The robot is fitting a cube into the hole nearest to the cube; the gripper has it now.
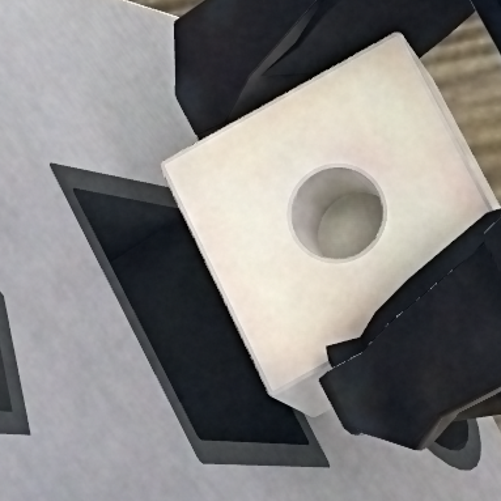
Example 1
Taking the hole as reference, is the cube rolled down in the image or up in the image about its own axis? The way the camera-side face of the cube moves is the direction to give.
down

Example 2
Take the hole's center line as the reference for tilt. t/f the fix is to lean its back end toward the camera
true

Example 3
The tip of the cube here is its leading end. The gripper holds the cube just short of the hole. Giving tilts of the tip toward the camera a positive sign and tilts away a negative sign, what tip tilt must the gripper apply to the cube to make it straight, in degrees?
-12.5°

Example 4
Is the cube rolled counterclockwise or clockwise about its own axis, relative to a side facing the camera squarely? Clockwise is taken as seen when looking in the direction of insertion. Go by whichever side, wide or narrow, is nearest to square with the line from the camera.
clockwise

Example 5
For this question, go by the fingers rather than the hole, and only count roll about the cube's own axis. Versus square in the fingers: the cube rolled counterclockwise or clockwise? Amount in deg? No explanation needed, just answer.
6.3 degrees counterclockwise

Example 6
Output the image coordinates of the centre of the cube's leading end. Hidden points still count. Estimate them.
[233, 296]

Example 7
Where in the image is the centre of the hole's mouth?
[194, 319]

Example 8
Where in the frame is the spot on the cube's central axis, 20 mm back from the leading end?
[393, 211]

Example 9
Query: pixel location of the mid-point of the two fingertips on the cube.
[316, 251]

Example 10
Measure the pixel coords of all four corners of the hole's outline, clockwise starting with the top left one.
[71, 187], [189, 210], [310, 445], [199, 440]

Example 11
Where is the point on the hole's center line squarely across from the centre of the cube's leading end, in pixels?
[233, 294]

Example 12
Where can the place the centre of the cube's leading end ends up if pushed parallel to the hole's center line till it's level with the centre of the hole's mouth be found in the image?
[194, 321]
